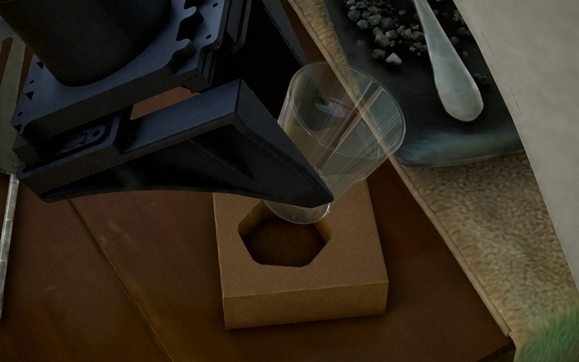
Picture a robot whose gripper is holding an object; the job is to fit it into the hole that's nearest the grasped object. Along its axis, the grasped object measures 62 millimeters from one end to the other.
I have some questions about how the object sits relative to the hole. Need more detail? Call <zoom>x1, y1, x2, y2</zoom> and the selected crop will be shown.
<zoom>130, 32, 460, 362</zoom>
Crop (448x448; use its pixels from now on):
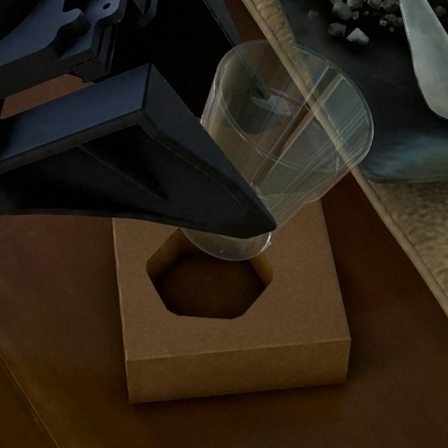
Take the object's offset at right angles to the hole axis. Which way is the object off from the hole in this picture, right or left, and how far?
Right, 4.2 mm
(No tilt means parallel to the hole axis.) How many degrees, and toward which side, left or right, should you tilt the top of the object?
22 degrees, left
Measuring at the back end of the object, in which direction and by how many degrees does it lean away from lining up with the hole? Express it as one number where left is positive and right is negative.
-22°
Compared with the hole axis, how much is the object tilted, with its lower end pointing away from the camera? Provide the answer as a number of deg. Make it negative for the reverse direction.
+1
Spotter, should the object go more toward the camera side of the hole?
No
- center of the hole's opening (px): (209, 270)
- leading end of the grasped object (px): (221, 219)
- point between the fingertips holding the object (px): (263, 180)
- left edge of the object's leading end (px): (172, 207)
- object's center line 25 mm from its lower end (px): (250, 175)
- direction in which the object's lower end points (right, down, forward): [-0.37, 0.59, 0.72]
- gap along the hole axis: 32.8 mm
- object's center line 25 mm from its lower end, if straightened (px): (222, 170)
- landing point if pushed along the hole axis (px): (221, 278)
